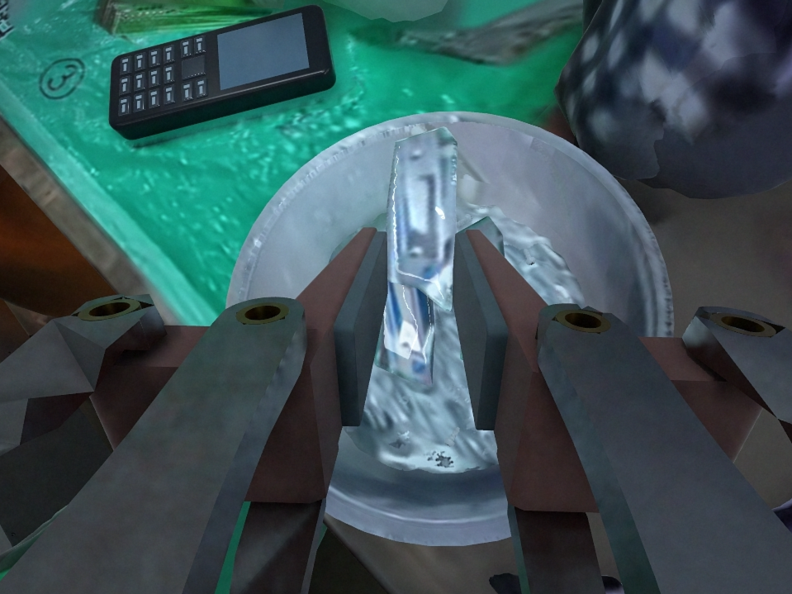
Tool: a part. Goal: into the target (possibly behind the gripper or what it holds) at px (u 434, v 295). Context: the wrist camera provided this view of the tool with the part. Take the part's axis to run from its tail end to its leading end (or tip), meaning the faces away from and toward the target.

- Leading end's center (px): (421, 212)
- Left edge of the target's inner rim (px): (235, 326)
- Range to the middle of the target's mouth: 12.4 cm
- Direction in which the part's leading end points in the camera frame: [-0.01, 0.22, 0.98]
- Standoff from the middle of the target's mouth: 10.9 mm
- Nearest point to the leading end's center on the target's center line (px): (432, 284)
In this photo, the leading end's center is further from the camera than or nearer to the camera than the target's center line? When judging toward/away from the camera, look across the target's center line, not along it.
Further
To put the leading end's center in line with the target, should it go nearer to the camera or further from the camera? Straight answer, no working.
Nearer
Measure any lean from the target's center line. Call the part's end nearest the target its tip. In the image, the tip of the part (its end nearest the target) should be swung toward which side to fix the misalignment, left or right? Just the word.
right
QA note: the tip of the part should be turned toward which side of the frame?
Right
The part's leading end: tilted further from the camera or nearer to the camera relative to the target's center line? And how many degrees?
3 deg further
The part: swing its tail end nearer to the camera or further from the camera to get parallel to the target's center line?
Further
